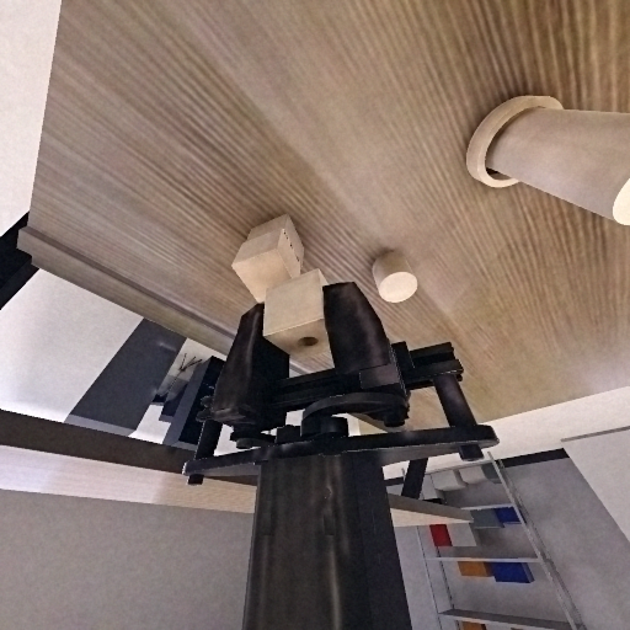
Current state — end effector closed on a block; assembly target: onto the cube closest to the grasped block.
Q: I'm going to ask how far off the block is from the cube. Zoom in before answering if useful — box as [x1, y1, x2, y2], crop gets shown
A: [180, 120, 460, 400]
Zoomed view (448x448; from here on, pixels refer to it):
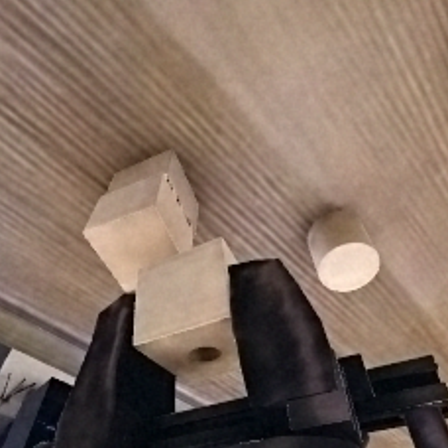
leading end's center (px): (199, 279)
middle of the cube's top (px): (138, 253)
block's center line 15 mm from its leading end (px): (201, 318)
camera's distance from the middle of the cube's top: 14.1 cm
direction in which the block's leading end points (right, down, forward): [-0.08, -0.83, 0.55]
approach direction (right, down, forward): [0.00, -0.69, 0.72]
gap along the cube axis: 19.9 mm
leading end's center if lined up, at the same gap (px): (129, 288)
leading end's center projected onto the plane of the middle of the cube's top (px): (201, 245)
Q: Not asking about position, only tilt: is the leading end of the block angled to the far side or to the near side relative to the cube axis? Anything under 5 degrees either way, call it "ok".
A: near side
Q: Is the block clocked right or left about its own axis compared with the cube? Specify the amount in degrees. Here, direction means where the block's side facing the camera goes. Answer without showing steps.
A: 3 degrees left
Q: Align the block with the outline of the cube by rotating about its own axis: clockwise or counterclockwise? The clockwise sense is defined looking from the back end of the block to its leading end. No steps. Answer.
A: clockwise
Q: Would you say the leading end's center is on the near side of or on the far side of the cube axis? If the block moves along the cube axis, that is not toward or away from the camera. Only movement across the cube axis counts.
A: near side
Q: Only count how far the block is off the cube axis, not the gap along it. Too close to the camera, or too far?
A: Too close.
